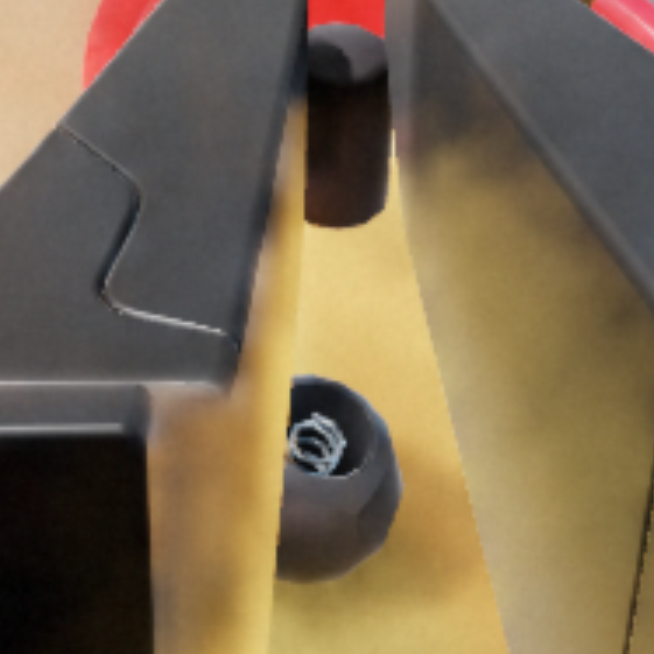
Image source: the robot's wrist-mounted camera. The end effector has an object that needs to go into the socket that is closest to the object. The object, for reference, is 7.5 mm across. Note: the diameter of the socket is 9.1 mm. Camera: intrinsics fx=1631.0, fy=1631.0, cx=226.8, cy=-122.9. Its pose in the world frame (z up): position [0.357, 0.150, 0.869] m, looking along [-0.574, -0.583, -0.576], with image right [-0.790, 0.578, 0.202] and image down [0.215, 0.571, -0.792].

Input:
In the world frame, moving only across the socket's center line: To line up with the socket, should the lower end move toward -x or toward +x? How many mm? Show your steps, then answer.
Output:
Move to the right ≈ 5.5 mm, along [-0.57, 0.82, 0.00]
Move away from the viewer ≈ 8.8 mm, along [-0.82, -0.57, 0.00]
x: 5.5 × -0.57 + 8.8 × -0.82 = -10.4 mm
=> 10.4 mm -x

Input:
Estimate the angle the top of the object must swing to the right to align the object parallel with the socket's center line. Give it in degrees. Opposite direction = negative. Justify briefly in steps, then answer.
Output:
Lower end at (334,197)
10 mm back along its center line: (338,82)
If it were straight, that would be at (369,97)
The difference has a component of 34.7 px to the left
At about 14.68 px/mm, that's 34.7 / 14.68 = 2.4 mm
Its top leans asin(2.4 / 10) = 14° that way, so its lower end points to the right
=> 14

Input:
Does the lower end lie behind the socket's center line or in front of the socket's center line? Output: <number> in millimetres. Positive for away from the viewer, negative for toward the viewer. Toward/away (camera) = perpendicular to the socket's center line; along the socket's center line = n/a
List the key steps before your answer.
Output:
Lower end at (334,197), socket at (322,429)
Gap along the axis ≈ 35.7 mm
Pushed straight in, it lands at (233,484)
Its miss has a component of 86.0 px toward the viewer
Scale that way ≈ 9.74 px/mm
Offset = 86.0 / 9.74 = 8.8 mm
=> -8.8

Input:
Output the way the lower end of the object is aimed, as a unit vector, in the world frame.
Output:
[-0.09, 0.23, -0.97]

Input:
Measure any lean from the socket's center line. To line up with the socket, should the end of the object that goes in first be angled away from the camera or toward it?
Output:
away

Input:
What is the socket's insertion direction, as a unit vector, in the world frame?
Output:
[0.00, 0.00, -1.00]

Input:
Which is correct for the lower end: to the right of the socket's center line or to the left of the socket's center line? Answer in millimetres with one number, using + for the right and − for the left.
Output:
-5.5

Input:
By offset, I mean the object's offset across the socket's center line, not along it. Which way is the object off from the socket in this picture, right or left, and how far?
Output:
Left, 5.5 mm

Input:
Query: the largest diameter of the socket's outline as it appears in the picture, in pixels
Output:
105

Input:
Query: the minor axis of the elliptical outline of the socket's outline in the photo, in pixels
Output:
84

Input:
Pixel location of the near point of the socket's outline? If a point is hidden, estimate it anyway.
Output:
(308,470)

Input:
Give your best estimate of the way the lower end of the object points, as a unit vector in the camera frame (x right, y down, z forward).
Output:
[0.00, 0.88, 0.47]

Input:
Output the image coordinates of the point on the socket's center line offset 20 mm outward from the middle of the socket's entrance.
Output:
(380,281)

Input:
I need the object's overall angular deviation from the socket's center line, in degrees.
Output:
14
